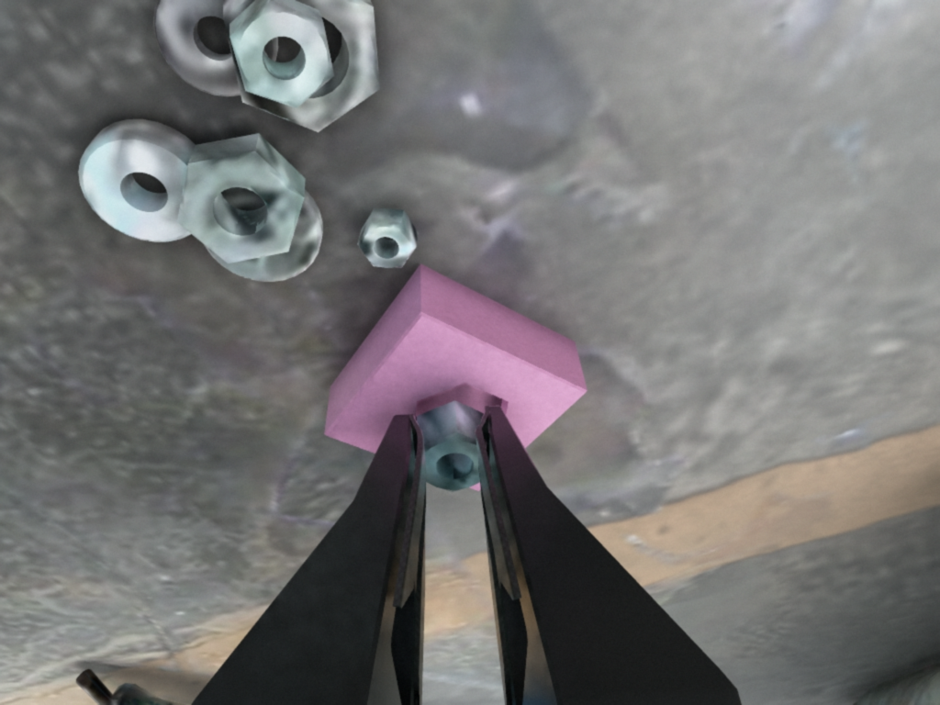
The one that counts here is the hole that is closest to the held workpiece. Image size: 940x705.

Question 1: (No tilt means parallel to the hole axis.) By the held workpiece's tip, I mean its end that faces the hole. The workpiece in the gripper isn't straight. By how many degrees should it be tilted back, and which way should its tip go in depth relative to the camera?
4°, tip toward the camera
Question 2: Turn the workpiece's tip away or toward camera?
toward
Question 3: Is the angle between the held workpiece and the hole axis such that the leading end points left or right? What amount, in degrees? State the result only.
0°
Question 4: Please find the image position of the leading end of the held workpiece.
(452, 428)
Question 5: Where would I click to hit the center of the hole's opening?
(460, 419)
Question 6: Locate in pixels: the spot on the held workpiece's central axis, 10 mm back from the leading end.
(454, 462)
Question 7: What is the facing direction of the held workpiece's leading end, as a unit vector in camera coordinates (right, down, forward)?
[-0.06, -0.62, 0.78]
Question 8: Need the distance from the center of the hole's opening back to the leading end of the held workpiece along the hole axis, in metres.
0.0026 m
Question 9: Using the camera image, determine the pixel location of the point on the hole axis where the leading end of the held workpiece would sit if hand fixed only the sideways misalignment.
(461, 428)
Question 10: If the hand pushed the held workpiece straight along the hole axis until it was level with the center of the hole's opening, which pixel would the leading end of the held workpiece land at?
(452, 419)
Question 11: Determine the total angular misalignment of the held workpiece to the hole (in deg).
4°
